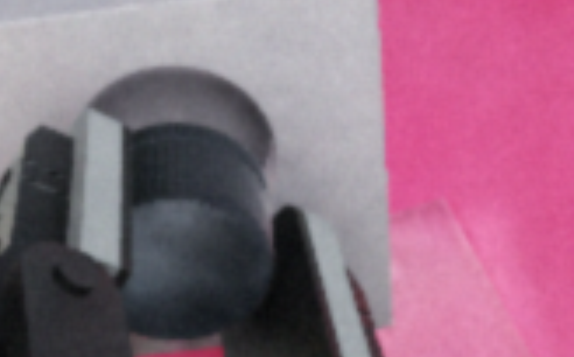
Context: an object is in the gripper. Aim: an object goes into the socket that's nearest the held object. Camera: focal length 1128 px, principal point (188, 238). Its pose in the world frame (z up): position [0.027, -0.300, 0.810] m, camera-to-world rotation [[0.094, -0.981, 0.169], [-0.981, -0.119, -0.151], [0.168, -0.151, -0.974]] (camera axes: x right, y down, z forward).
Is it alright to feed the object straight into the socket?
Not yet. Tilt the object's back end 10.4° nearer to the camera, pivoting on its leading end. Move the object 3.9 mm nearer to the camera. Then guide it straight in.

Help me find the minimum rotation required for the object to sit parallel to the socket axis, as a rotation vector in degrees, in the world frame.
[-1, 10, -2]

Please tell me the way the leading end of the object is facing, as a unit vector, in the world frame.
[0.75, -0.03, -0.66]

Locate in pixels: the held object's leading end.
(176, 198)

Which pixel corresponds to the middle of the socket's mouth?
(172, 165)

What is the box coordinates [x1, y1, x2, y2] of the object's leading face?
[83, 120, 268, 268]

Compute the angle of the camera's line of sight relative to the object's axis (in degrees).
37.0

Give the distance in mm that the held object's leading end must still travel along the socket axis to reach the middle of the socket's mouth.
3.3 mm

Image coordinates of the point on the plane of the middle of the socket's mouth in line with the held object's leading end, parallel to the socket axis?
(176, 188)

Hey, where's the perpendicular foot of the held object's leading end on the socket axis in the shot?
(172, 175)

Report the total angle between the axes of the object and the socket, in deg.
10.4
